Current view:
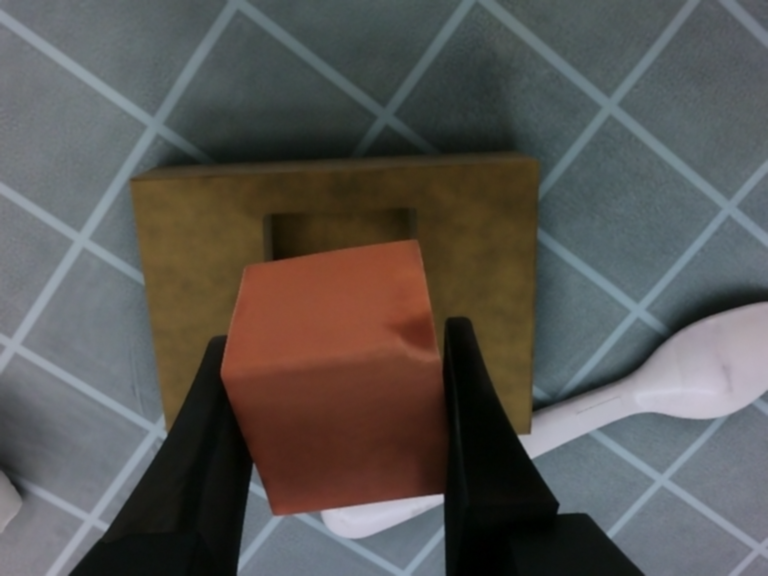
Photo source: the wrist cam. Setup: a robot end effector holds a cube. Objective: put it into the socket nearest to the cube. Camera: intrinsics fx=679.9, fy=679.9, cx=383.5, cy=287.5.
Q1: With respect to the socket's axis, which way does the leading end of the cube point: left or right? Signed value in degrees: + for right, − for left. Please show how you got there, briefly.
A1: Leading end at (342, 321)
30 mm back along its center line: (342, 419)
If it were straight, that would be at (343, 381)
The difference has a component of 1.5 px left
At about 5.75 px/mm, that's 1.5 / 5.75 = 0.3 mm
Its back end leans asin(0.3 / 30) = 1° that way, so its leading end points right
Answer: 1
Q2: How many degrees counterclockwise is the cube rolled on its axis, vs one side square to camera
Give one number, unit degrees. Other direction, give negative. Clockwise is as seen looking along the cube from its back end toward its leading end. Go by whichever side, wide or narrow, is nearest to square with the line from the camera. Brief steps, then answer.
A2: Across its leading end, its midline runs from (259, 333) to (426, 309)
Square to the camera, that would run from (257, 321) to (427, 321)
So it's rolled about 10° counterclockwise
Answer: 10
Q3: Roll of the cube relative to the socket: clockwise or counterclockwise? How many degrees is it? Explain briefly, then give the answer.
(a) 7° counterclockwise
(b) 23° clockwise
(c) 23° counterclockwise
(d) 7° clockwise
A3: Across its leading end, its midline runs from (259, 333) to (426, 309)
Matched to the socket, that would run from (257, 325) to (427, 317)
So it's rolled about 7° counterclockwise
Answer: a
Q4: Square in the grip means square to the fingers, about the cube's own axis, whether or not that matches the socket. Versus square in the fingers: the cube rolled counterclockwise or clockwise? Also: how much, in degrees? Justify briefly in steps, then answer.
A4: Across its leading end, its midline runs from (259, 333) to (426, 309)
Square in the fingers, that would run from (257, 325) to (427, 317)
So it's rolled about 7° counterclockwise
Answer: counterclockwise, 7°
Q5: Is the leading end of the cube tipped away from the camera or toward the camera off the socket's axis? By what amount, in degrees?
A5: toward, 15°
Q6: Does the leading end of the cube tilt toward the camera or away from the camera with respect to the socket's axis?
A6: toward
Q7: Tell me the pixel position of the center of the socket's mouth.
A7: (342, 284)
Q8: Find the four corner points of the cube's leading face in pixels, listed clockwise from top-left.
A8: (238, 263), (417, 237), (434, 372), (277, 394)
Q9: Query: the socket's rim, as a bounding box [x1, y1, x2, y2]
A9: [257, 206, 420, 358]
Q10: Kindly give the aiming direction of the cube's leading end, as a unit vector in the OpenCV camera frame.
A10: [-0.05, -0.54, 0.84]
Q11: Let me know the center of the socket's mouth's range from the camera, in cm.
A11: 17.1 cm
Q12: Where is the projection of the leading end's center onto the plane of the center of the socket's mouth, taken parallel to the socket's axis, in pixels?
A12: (342, 285)
